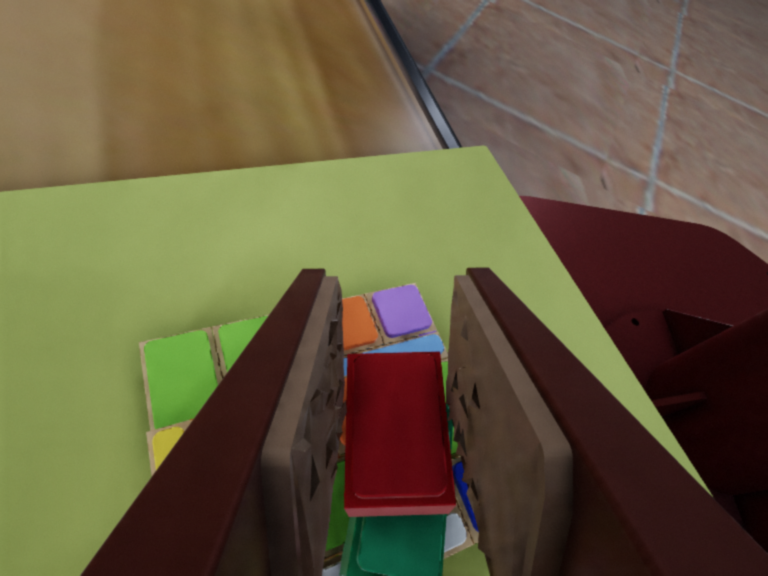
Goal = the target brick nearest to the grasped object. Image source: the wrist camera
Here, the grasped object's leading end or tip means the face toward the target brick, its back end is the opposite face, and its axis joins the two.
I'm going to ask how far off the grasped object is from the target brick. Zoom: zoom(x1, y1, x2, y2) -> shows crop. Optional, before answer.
zoom(190, 206, 560, 576)
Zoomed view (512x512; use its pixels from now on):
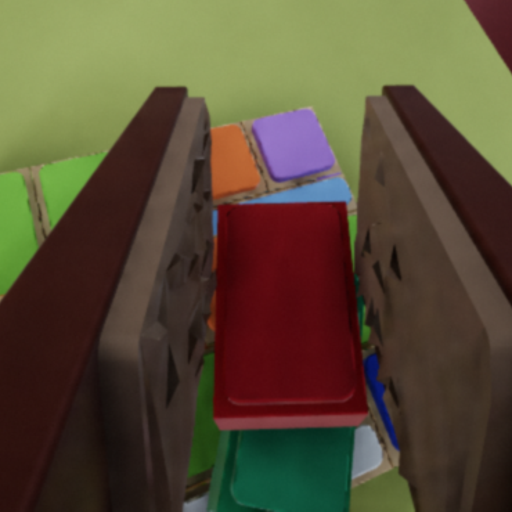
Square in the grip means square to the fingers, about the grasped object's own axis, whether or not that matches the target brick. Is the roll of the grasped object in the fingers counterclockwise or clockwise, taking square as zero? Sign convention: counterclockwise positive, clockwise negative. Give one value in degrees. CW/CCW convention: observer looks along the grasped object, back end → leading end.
1
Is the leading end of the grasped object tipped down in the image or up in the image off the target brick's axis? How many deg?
1° down
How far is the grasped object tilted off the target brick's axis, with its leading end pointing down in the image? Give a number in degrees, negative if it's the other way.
1
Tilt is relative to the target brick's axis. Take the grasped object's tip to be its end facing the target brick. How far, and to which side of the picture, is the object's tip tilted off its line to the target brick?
13° to the right
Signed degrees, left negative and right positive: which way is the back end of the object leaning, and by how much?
-13°
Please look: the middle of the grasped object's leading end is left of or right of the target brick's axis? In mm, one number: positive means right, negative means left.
-3.6
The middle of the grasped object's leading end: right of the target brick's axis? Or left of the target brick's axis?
Left
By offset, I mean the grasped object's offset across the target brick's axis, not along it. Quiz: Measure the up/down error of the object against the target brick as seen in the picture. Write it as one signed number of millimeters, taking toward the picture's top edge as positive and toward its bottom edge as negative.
+5.5 mm
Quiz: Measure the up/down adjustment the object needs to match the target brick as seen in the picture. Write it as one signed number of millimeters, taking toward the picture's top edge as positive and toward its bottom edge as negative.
-5.5 mm
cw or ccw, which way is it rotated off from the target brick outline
ccw
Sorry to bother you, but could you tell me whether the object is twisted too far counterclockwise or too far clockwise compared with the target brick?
Counterclockwise
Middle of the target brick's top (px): (304, 376)
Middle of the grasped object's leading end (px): (284, 322)
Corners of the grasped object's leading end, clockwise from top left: (223, 234), (339, 231), (357, 426), (219, 430)
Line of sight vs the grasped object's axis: 15°
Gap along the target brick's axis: 4.5 mm
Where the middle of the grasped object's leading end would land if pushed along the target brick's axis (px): (276, 330)
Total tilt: 13°
